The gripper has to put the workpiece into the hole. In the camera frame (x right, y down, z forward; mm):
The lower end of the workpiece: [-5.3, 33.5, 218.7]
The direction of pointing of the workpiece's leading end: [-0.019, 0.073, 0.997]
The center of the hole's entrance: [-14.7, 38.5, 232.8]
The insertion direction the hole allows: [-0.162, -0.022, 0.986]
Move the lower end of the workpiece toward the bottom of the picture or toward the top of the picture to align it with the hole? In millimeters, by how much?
down, 5.4 mm
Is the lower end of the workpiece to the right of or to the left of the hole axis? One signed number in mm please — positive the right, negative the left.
7.0
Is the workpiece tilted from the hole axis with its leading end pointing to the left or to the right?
right
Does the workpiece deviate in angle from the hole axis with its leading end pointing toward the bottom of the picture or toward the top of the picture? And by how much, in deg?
down, 5 degrees
